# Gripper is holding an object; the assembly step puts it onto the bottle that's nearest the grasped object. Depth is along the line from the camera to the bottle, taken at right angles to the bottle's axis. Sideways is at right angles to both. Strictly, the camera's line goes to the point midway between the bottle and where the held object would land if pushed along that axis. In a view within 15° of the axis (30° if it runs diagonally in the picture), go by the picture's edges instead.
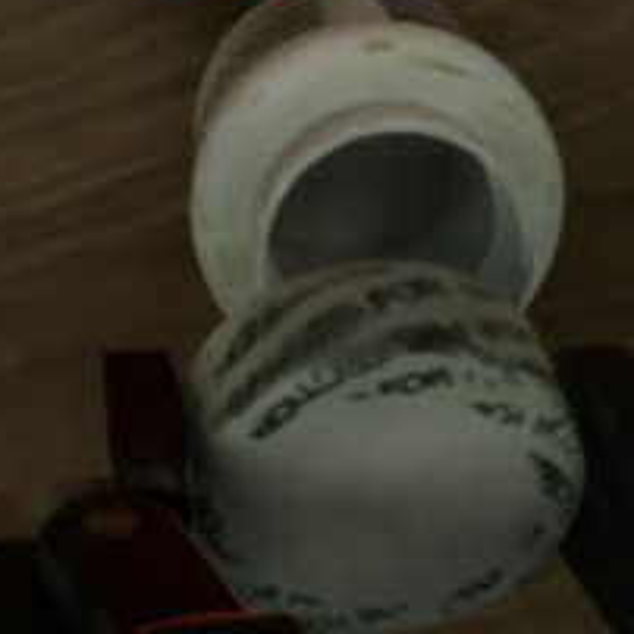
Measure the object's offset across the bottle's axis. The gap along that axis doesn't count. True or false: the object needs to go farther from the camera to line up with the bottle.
False
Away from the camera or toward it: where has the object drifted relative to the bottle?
Away from it
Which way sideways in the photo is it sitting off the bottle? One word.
left
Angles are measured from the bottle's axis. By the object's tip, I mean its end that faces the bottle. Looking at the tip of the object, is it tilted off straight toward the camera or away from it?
Toward
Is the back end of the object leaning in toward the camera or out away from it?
away
